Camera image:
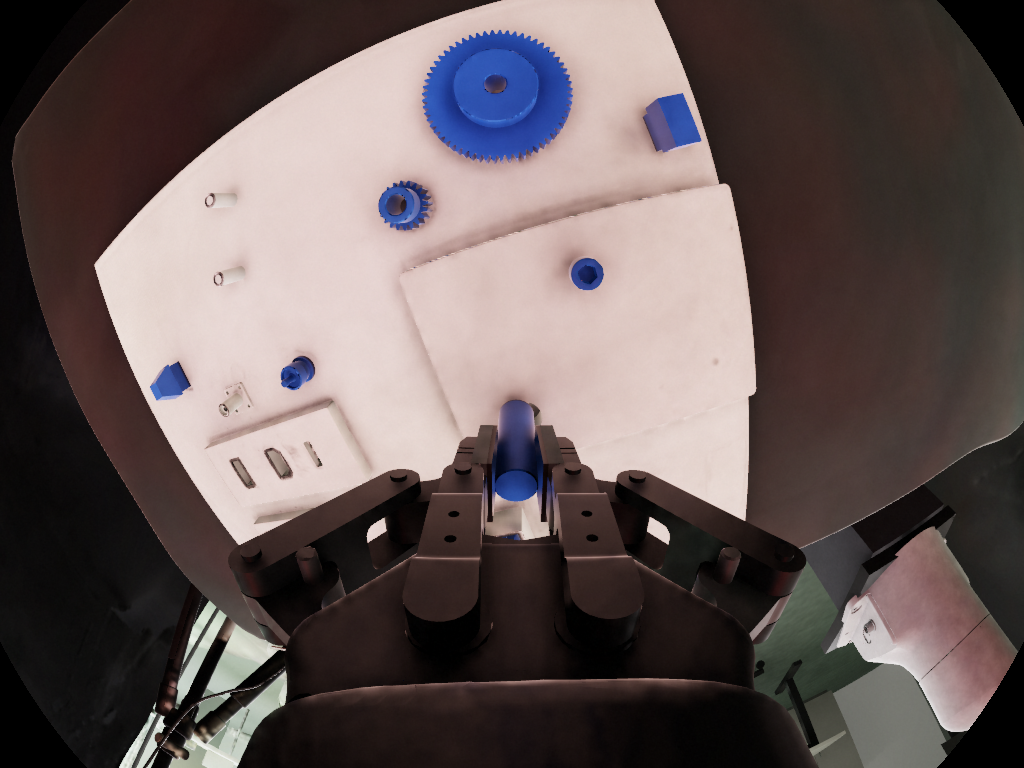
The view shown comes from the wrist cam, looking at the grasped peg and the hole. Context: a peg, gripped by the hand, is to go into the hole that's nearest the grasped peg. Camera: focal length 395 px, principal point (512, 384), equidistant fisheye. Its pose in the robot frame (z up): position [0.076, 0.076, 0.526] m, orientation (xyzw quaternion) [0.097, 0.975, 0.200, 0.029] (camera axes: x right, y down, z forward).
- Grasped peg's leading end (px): (516, 414)
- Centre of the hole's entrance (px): (524, 418)
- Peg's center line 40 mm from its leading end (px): (516, 470)
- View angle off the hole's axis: 28.3 degrees
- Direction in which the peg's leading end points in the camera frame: [0.01, -0.46, 0.89]
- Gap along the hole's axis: 2.3 mm
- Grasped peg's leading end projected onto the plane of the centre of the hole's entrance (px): (516, 411)
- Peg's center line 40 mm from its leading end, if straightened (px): (515, 464)
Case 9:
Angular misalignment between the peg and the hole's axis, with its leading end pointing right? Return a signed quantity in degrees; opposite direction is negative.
-0.4
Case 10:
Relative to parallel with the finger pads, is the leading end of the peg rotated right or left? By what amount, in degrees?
Right, 0.5 degrees
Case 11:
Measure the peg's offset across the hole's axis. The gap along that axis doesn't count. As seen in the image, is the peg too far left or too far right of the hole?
Too far left
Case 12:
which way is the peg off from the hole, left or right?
left
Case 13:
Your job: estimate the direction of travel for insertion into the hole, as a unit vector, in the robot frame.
[0.00, 0.00, -1.00]
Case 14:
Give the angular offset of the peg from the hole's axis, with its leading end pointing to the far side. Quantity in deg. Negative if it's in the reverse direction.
-4.0
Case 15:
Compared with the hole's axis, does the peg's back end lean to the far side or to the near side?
Far side
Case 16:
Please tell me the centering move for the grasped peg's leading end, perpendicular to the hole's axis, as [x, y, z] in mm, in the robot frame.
[-2.9, 4.2, 0.0]
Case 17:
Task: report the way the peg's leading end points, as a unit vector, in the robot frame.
[-0.01, -0.07, -1.00]
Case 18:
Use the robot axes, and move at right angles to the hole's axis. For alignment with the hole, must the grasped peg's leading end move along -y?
No
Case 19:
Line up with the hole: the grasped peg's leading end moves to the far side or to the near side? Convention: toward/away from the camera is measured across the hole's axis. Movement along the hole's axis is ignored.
Far side
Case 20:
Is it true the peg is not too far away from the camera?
Yes
